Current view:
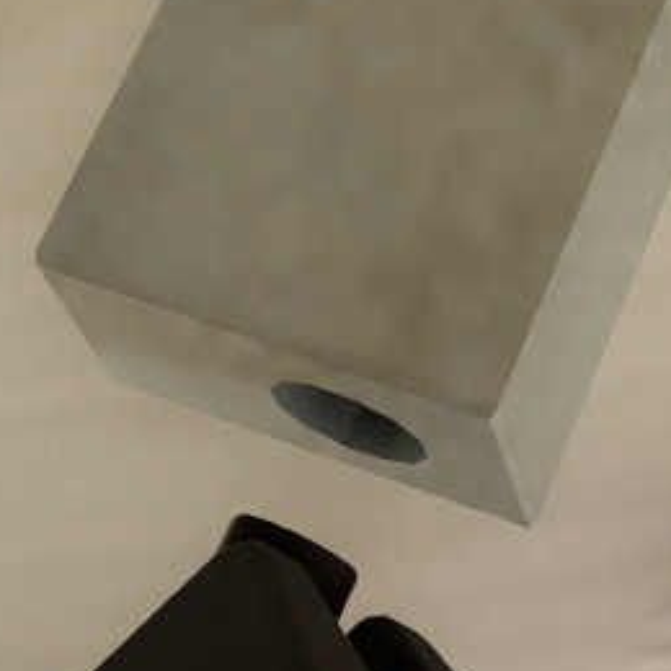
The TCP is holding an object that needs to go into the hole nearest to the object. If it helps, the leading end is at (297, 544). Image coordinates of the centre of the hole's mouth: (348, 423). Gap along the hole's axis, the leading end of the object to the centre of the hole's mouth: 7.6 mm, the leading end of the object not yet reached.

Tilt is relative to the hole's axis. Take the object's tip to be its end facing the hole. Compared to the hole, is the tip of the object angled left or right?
Right.
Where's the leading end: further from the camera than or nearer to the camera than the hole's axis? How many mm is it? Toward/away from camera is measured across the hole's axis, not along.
5 mm nearer
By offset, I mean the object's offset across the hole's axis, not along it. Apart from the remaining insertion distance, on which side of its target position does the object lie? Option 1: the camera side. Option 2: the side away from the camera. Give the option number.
1
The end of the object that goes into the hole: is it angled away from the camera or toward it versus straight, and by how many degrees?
Toward the camera, 4°
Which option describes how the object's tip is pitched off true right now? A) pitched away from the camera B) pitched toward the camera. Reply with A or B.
B
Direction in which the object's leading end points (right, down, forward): [0.42, -0.83, 0.36]
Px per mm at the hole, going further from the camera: 5.3
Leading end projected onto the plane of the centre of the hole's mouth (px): (360, 400)
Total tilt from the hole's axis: 5°
